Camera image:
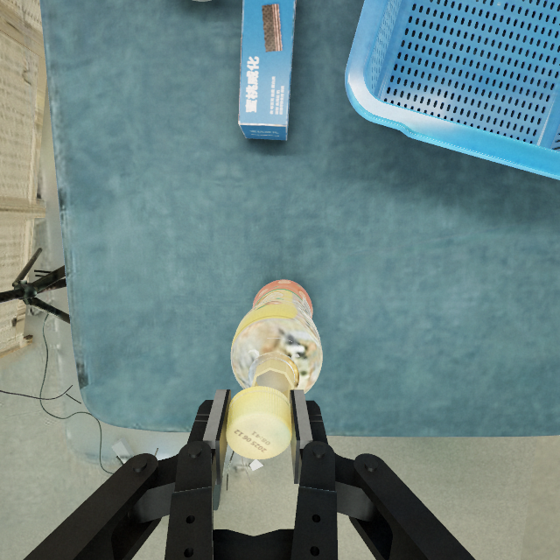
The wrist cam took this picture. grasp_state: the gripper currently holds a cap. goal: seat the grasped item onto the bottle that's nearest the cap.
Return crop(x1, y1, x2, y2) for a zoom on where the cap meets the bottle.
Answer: crop(190, 360, 330, 500)
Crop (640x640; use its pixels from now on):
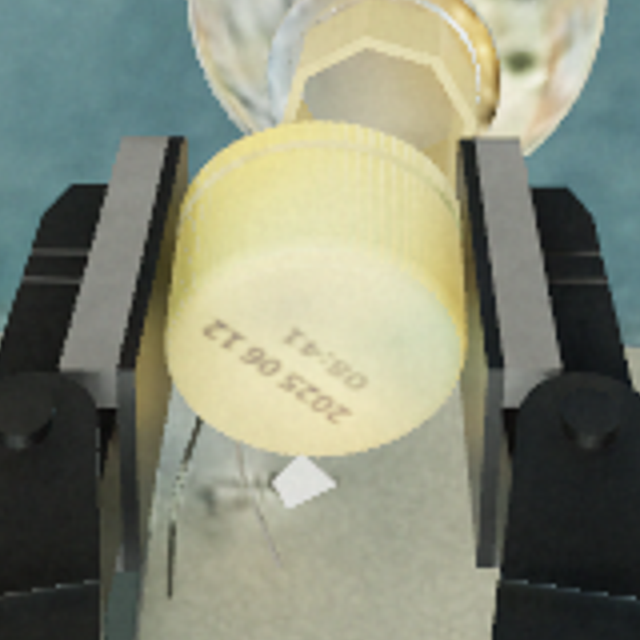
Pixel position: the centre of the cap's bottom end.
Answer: (320, 229)
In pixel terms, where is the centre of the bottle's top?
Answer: (376, 131)
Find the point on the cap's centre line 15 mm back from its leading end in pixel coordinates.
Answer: (316, 345)
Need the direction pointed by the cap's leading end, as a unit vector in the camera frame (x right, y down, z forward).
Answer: [-0.02, -0.42, 0.91]
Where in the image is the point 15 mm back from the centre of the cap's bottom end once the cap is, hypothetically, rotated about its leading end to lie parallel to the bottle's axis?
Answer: (305, 310)
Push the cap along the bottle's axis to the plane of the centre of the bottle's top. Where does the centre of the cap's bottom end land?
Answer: (343, 111)
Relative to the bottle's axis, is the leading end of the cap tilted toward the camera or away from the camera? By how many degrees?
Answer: toward, 16 degrees
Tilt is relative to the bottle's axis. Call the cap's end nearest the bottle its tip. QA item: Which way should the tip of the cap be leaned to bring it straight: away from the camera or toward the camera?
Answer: The tip should be leaned 16° away from the camera.
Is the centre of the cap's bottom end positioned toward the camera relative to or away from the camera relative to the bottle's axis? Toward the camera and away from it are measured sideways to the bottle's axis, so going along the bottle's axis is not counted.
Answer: toward
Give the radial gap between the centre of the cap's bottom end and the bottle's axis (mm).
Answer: 5 mm
